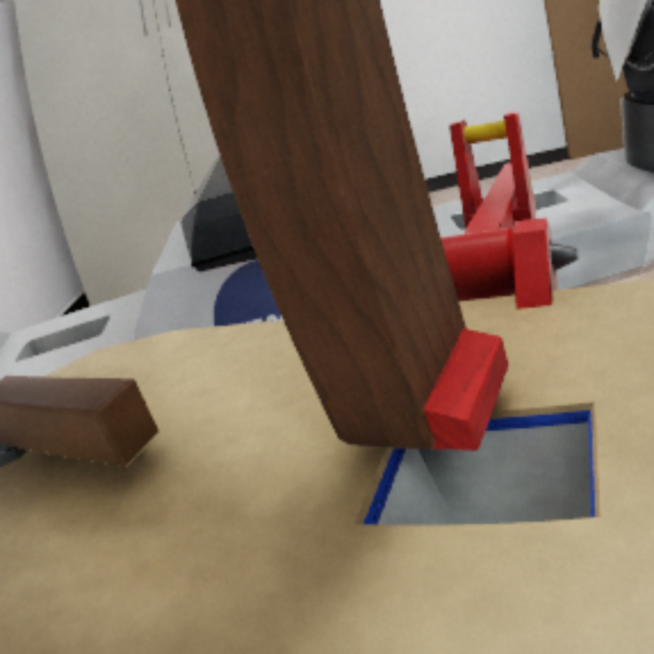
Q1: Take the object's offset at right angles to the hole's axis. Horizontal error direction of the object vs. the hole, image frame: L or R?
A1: L
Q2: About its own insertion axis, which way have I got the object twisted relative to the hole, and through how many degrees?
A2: Clockwise, through 8 degrees.
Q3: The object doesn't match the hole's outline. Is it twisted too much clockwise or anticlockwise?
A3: clockwise
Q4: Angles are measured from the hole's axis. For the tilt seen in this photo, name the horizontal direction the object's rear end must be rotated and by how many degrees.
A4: Right, 3°
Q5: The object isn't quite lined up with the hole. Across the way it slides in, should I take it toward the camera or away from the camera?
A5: toward
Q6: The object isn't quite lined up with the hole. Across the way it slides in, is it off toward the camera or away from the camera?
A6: away
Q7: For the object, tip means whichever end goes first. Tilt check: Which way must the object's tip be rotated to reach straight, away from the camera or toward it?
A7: The tip must be rotated 5° toward the camera.
